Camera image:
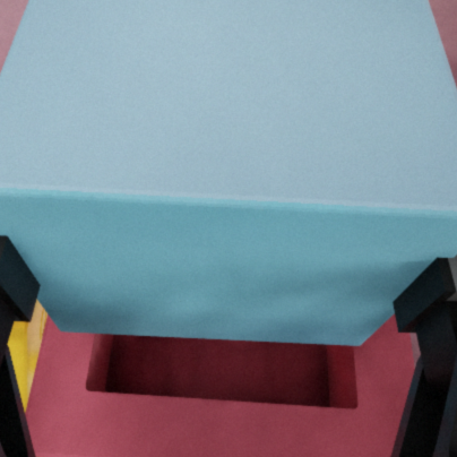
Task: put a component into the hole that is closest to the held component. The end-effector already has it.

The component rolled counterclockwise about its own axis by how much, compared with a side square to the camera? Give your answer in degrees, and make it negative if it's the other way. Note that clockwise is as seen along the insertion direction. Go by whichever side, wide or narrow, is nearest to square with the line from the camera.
+3

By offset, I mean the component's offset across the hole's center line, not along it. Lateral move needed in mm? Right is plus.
5.6 mm

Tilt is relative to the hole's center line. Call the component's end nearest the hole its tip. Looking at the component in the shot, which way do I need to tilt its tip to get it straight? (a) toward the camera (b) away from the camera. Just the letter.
b

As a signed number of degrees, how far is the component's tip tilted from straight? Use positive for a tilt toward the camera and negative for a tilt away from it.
+4°

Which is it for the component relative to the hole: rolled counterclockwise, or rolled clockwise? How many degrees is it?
1 deg counterclockwise

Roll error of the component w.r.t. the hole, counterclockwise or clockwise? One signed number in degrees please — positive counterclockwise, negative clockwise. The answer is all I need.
+1

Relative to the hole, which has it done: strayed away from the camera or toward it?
away
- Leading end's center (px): (216, 202)
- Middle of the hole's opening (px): (227, 262)
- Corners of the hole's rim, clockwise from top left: (126, 149), (338, 163), (358, 409), (84, 390)
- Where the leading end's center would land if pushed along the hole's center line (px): (213, 235)
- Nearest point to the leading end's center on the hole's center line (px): (233, 233)
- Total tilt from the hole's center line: 4 deg
